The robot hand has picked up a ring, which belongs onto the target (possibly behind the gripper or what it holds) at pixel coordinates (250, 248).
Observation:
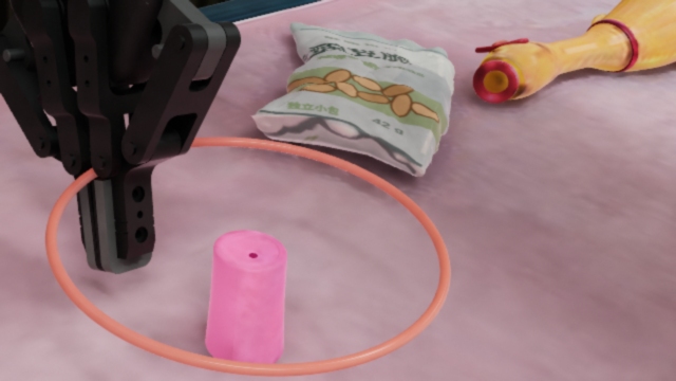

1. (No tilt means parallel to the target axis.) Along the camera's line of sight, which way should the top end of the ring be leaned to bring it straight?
Away from the camera
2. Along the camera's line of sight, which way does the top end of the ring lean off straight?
Toward the camera
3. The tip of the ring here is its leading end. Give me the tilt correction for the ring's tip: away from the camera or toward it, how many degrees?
Toward the camera, 3°
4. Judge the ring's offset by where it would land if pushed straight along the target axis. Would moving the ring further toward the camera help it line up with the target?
No
